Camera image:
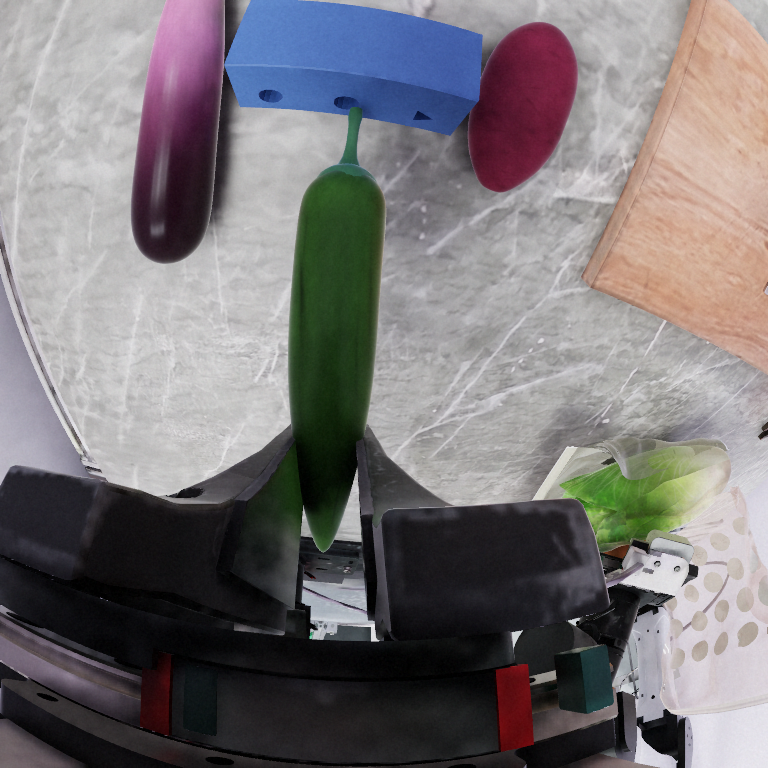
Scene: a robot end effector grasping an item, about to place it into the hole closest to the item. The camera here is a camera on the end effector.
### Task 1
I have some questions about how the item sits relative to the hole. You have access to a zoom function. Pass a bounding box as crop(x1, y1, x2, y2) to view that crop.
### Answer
crop(300, 90, 410, 200)
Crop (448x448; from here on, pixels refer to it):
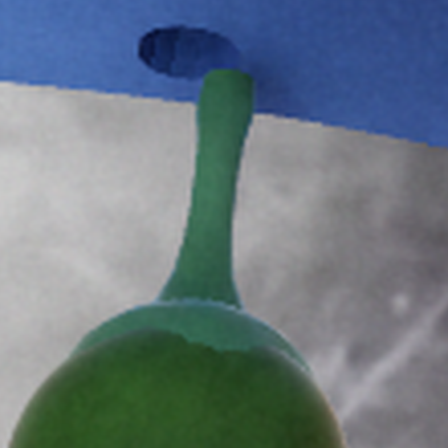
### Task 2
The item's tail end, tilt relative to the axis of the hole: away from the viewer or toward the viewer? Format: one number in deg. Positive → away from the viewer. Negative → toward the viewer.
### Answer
0
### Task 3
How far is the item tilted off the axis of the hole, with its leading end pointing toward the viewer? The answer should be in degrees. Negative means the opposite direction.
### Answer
0
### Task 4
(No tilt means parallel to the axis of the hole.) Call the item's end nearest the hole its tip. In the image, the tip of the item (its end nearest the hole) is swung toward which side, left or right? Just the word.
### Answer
left
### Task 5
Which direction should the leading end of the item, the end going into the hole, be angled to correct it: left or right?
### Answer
right
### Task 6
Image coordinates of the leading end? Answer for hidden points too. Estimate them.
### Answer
x=229, y=80
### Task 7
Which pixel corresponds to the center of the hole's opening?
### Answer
x=187, y=53
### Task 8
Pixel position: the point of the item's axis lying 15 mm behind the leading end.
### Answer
x=211, y=229
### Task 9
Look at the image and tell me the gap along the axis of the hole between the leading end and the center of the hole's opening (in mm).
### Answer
2.0
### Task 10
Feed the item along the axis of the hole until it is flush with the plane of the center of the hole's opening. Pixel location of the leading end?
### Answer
x=232, y=61
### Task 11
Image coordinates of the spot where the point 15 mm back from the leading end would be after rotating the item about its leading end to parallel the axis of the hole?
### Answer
x=201, y=228
